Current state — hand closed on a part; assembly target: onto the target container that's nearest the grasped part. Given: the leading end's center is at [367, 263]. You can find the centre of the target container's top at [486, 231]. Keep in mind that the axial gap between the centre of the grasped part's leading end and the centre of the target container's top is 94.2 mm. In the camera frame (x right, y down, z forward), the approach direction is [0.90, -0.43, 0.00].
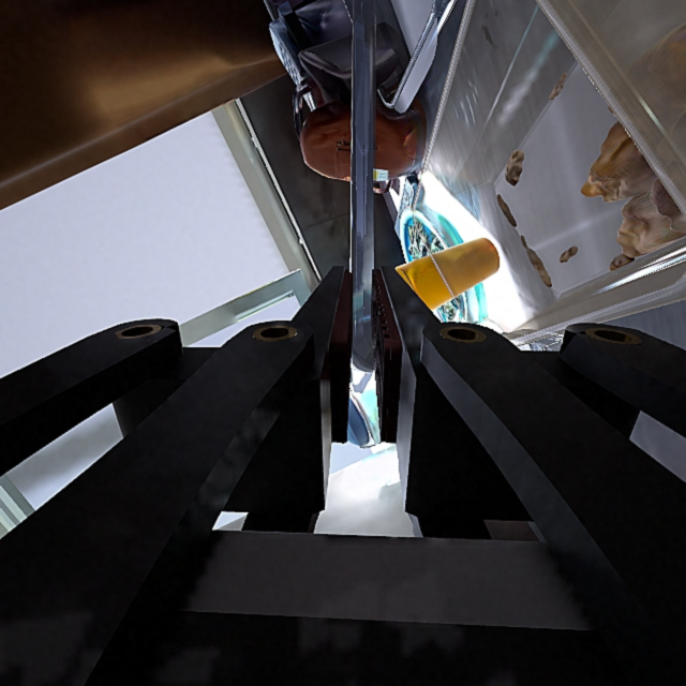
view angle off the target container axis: 62°
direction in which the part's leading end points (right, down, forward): [1.00, 0.01, -0.05]
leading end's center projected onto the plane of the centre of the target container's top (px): [485, 208]
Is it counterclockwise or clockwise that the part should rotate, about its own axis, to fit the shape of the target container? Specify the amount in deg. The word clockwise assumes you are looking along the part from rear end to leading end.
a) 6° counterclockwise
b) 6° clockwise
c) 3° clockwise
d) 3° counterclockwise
c
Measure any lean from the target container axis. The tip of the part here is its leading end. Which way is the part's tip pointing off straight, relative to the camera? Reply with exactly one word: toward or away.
toward
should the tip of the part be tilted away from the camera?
yes
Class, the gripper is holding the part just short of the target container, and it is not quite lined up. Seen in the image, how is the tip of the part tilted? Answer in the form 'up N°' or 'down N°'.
down 25°
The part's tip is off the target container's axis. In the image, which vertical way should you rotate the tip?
Up
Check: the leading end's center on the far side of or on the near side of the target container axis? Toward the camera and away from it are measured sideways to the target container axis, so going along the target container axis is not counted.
near side
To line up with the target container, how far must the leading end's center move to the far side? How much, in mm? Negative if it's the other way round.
10
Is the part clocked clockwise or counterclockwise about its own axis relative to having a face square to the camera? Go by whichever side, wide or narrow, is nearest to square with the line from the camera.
counterclockwise
